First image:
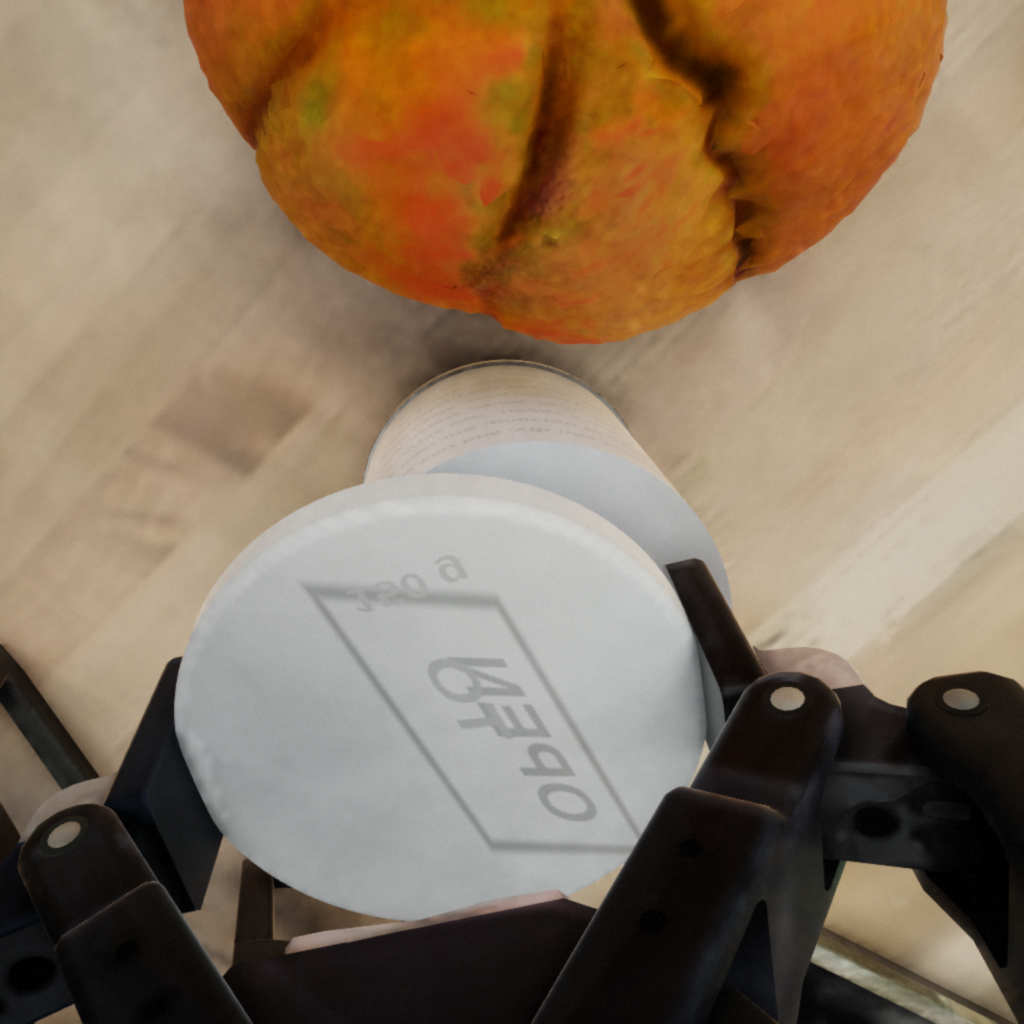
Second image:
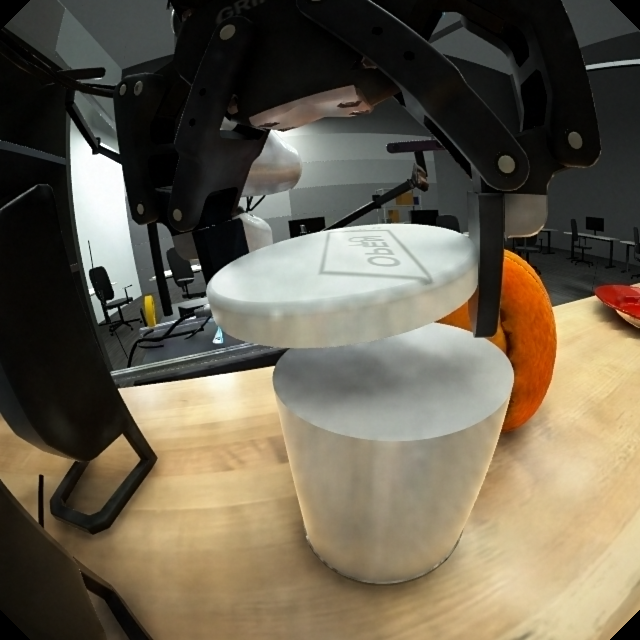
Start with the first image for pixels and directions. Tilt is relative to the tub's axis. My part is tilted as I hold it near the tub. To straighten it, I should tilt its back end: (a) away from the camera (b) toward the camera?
b
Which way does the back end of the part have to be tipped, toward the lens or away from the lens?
Toward the lens
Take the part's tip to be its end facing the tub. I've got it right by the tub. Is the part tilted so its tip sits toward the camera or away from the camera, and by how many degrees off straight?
Tip toward the camera, 9°
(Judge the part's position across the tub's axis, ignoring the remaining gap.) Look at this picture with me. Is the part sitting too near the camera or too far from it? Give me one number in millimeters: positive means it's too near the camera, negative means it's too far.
+1.9 mm
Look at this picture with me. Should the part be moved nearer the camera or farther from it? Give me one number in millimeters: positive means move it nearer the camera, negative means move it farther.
-1.9 mm
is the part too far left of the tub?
yes
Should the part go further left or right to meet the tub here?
right
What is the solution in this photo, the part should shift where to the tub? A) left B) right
B
